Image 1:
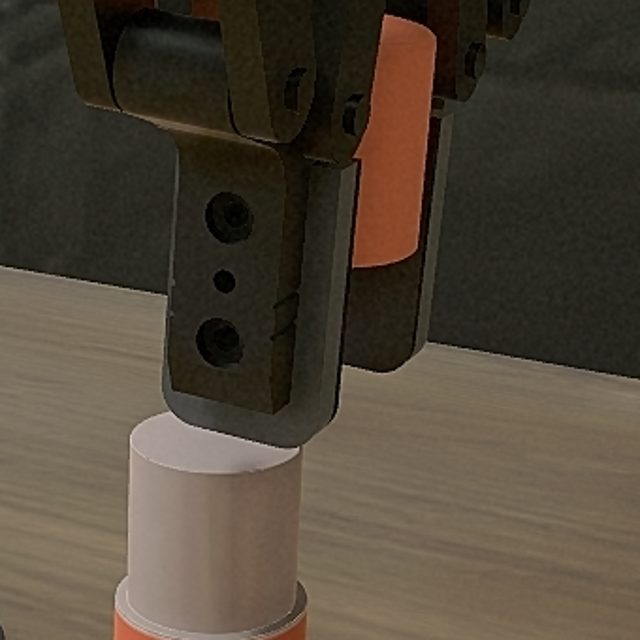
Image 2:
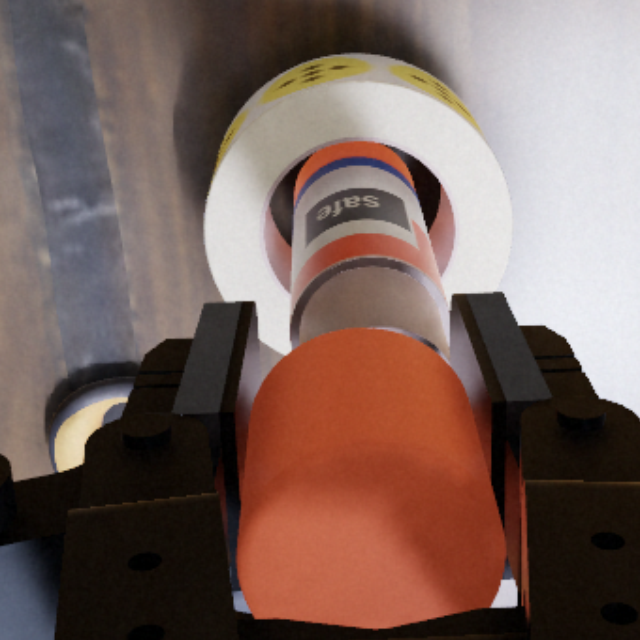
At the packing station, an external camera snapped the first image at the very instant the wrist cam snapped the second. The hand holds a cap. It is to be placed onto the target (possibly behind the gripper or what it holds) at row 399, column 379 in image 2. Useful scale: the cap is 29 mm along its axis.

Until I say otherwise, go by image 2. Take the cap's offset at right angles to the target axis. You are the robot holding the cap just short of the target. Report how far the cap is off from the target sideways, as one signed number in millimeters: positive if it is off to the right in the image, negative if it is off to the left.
-2.8 mm
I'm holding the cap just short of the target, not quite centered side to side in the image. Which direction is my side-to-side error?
Leftward.
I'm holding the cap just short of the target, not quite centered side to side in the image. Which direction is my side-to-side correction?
Rightward.
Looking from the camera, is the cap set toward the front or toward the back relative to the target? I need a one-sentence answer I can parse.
It is set toward the front.
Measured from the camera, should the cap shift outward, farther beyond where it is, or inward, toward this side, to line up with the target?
Outward
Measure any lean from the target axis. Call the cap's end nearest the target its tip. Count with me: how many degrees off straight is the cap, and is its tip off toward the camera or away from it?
2.0 degrees, away from the camera.
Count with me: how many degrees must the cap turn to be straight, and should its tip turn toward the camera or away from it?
2.0 degrees, toward the camera.
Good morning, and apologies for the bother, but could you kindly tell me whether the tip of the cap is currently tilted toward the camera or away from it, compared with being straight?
Away
